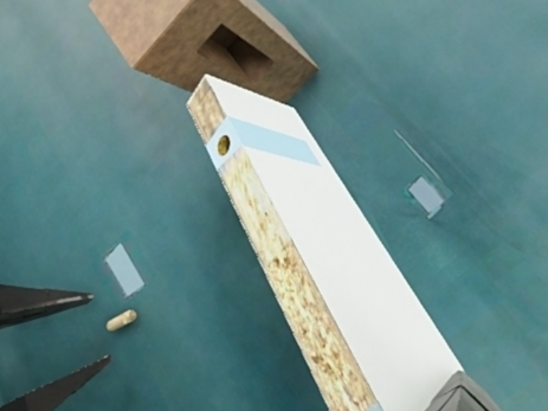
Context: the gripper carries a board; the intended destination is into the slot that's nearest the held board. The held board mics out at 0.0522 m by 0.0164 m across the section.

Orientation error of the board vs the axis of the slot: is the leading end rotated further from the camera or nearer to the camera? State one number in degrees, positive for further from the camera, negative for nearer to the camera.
16

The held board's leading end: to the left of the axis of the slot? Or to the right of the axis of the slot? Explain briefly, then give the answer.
Leading end at (244, 106), slot at (239, 57)
Gap along the axis ≈ 28.4 mm
Pushed straight in, it lands at (211, 63)
Its miss has a component of 25.4 px to the left
Scale that way ≈ 2.06 px/mm
Offset = 25.4 / 2.06 = 12.3 mm
Answer: left

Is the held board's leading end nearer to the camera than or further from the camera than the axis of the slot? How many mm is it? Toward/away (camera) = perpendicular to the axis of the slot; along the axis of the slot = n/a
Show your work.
Leading end at (244, 106), slot at (239, 57)
Gap along the axis ≈ 28.4 mm
Pushed straight in, it lands at (211, 63)
Its miss has a component of 12.7 px nearer to the camera
Scale that way ≈ 1.25 px/mm
Offset = 12.7 / 1.25 = 10.2 mm
Answer: 10.2 mm nearer

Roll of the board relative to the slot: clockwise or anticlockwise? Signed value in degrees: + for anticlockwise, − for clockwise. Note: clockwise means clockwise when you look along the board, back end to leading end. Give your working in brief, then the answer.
Across its leading end, its midline runs from (234, 119) to (253, 93)
Matched to the slot, that would run from (232, 118) to (256, 94)
So it's rolled about 12° anticlockwise
Answer: 12

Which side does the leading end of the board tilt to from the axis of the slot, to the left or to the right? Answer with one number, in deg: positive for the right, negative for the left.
5

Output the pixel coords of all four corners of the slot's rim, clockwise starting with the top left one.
(221, 23), (275, 62), (253, 84), (195, 52)

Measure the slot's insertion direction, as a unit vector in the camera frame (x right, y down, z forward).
[-0.58, -0.78, 0.24]

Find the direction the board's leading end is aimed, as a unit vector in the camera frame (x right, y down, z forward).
[-0.44, -0.75, 0.49]

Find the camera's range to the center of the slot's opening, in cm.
23.8 cm

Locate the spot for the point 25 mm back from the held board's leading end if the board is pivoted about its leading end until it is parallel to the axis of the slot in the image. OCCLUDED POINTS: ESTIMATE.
(274, 147)

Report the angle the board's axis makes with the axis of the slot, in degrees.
17
